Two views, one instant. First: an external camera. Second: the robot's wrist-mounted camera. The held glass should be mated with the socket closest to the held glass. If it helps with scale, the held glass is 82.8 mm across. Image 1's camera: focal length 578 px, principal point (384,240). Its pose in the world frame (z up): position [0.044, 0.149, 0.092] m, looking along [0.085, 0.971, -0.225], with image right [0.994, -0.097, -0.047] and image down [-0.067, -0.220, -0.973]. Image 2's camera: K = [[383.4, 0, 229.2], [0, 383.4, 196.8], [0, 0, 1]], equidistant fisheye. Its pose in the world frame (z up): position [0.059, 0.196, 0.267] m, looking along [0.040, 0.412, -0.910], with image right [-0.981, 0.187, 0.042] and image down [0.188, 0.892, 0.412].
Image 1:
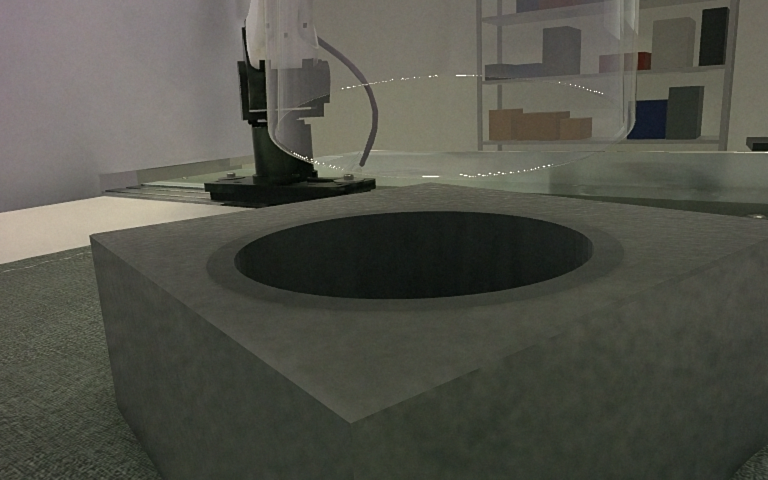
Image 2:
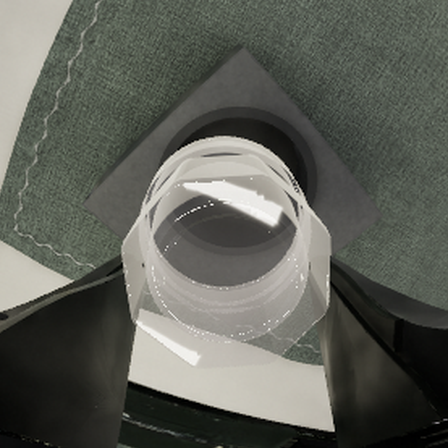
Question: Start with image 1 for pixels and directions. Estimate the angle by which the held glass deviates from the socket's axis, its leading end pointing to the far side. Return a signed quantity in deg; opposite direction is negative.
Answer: 15

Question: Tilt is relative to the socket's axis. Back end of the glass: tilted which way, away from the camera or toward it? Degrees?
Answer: Toward the camera, 15°

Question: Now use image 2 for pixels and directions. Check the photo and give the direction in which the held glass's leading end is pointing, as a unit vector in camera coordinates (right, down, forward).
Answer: [-0.03, -0.17, 0.99]

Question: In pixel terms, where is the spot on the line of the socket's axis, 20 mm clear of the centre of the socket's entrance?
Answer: (240,201)

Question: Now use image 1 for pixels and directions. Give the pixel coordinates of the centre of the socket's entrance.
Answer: (411,242)

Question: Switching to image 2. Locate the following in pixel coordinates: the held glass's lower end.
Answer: (224,216)

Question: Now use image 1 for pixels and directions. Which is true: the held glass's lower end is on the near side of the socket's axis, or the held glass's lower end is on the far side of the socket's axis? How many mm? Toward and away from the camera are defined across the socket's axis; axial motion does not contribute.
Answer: 4 mm to the far side

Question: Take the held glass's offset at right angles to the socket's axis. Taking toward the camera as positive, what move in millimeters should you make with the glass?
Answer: 4 mm

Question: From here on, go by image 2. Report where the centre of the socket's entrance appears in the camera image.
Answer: (237,187)

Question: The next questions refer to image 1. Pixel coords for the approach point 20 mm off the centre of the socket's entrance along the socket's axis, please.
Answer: (408,160)

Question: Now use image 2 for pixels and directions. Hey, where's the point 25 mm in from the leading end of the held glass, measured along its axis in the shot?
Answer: (224,228)

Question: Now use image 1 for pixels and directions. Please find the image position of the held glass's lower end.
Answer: (445,114)

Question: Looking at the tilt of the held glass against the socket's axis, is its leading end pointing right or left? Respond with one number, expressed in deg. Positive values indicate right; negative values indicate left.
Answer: 0

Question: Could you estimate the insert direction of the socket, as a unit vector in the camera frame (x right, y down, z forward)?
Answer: [0.05, 0.97, 0.23]

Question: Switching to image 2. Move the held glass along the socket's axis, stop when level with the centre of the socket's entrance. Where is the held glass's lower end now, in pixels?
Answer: (222,193)

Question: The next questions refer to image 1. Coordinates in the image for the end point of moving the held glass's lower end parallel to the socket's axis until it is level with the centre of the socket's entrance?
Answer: (448,238)

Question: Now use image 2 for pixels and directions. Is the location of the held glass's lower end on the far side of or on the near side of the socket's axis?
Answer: Far side

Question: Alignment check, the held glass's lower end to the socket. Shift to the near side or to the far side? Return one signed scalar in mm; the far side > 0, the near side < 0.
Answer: -3

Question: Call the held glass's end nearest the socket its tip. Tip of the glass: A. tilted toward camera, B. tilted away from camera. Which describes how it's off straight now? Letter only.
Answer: B
